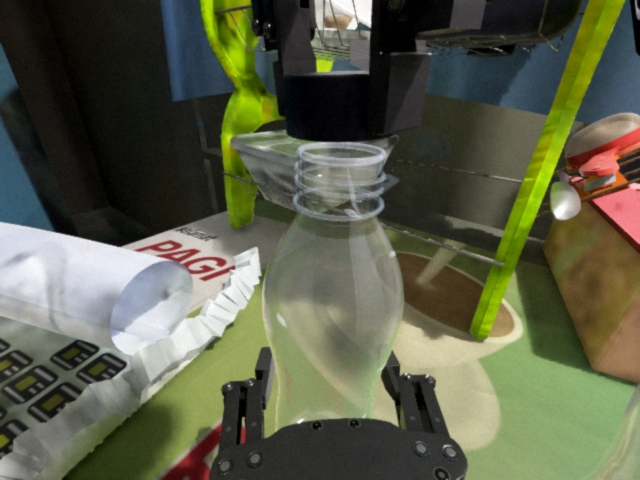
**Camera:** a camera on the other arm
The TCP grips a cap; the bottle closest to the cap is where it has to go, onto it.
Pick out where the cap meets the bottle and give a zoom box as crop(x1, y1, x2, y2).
crop(270, 10, 470, 210)
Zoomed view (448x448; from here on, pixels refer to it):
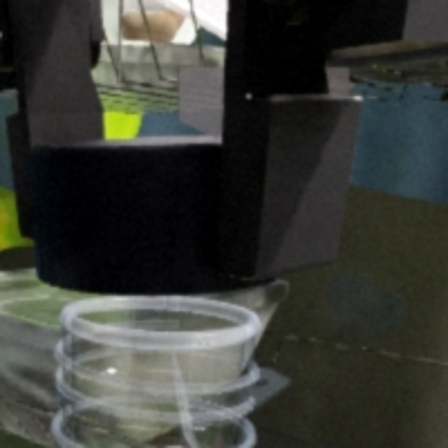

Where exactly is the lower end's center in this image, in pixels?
[161, 269]

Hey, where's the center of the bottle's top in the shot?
[159, 310]

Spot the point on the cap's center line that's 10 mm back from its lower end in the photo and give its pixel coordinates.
[162, 200]

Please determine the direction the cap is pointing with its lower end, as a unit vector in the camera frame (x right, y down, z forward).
[0.03, 0.86, 0.51]

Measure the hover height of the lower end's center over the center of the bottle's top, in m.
0.007 m

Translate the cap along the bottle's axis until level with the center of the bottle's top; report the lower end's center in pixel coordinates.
[159, 311]

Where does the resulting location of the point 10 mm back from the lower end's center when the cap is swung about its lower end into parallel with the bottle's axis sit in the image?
[165, 200]

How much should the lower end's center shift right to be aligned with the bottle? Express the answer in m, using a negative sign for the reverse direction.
0.000

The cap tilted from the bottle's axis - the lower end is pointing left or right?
Right

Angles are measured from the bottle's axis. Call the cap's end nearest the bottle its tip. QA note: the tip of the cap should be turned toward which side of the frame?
Left

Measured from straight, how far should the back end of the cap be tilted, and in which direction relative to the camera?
3°, away from the camera

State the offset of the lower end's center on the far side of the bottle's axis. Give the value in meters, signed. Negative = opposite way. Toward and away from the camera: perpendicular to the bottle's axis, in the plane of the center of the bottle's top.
0.000

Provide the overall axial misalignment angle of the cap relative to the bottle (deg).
4°
